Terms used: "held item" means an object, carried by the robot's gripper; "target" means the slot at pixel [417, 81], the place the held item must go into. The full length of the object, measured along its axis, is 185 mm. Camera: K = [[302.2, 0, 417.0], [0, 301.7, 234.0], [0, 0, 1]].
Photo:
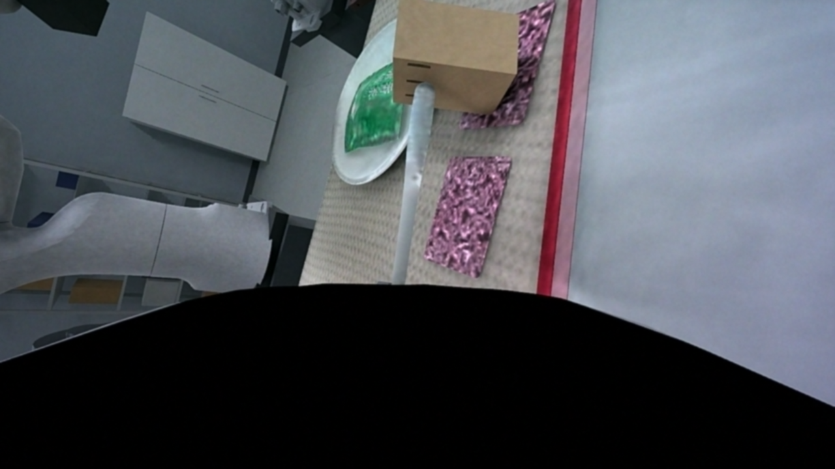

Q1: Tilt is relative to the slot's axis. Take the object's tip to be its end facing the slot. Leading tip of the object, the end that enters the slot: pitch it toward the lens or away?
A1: Toward the lens
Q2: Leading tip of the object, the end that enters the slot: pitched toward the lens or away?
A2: Away
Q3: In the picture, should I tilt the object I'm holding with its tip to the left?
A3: Yes
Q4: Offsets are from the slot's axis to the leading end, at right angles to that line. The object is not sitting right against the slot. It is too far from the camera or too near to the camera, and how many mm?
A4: Too near to the camera, by 8.1 mm.
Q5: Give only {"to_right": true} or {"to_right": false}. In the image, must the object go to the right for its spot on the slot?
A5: {"to_right": false}
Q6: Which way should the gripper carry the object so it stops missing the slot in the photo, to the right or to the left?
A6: It should carry it to the left.
